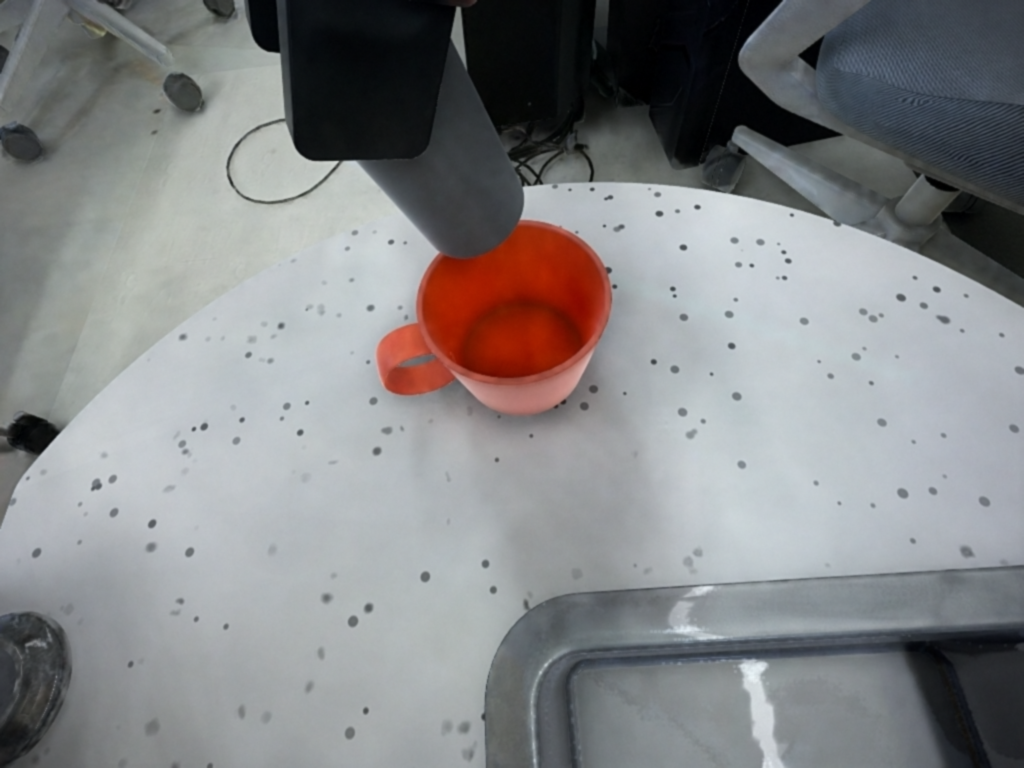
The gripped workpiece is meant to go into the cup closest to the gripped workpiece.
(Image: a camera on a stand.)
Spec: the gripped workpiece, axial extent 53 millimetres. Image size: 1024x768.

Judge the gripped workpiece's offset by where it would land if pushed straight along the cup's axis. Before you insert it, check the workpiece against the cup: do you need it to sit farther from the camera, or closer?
Closer

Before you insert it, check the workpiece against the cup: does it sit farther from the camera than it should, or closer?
Farther

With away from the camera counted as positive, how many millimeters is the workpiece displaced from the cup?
11.3 mm

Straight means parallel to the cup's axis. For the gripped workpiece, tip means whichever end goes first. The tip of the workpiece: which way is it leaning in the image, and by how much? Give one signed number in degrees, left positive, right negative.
-15°

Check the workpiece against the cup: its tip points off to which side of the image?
Right

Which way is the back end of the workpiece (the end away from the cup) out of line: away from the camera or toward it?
Toward it

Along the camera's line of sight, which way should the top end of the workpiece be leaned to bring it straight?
Away from the camera

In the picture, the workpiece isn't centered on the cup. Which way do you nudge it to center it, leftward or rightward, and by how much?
Rightward, 5.7 mm

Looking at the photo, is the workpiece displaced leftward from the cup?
Yes

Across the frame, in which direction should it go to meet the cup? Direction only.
right
